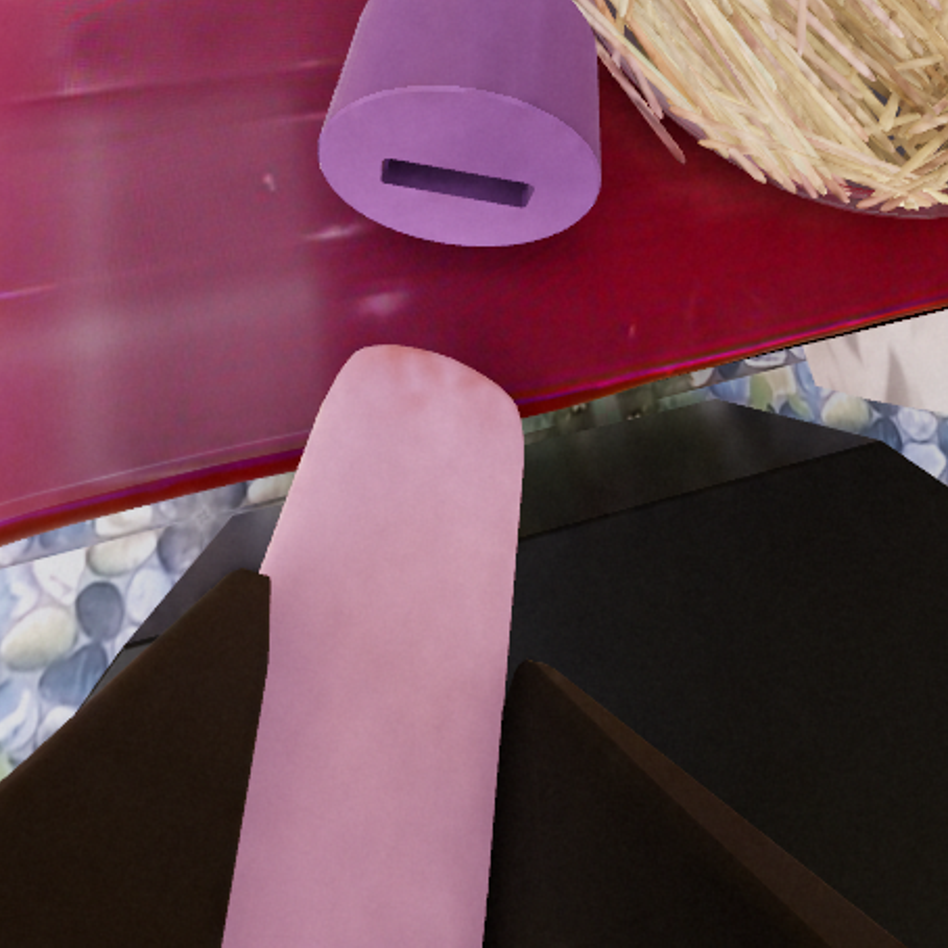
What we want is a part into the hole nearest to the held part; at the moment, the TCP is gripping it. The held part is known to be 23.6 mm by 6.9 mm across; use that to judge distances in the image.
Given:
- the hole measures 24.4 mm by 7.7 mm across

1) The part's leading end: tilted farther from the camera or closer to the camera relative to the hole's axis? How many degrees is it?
Farther, 14°
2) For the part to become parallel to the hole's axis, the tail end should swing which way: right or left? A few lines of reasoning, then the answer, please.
Leading end at (437, 363)
30 mm back along its center line: (365, 691)
If it were straight, that would be at (392, 691)
The difference has a component of 25.4 px left
At about 11.15 px/mm, that's 25.4 / 11.15 = 2.3 mm
Its tail end leans asin(2.3 / 30) = 4° that way, so its leading end points right
So: Right
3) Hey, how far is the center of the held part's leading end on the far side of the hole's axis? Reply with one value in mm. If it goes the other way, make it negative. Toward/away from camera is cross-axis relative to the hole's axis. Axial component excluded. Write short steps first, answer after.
Leading end at (437, 363), hole at (456, 183)
Gap along the axis ≈ 28.3 mm
Pushed straight in, it lands at (464, 176)
Its miss has a component of 8.7 px closer to the camera
Scale that way ≈ 3.38 px/mm
Offset = 8.7 / 3.38 = 2.6 mm
So: -2.6
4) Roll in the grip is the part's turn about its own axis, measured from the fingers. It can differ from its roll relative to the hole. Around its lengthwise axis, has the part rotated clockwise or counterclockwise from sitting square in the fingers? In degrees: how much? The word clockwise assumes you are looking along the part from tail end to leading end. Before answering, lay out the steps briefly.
Across its leading end, its midline runs from (378, 341) to (495, 384)
Square in the fingers, that would run from (379, 341) to (494, 385)
So it's rolled about 1° counterclockwise
So: Counterclockwise, 1°
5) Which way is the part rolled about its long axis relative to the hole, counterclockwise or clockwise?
Clockwise
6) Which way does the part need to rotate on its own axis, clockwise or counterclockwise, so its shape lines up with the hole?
Counterclockwise
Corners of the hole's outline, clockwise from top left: (381, 156), (537, 185), (525, 208), (380, 182)
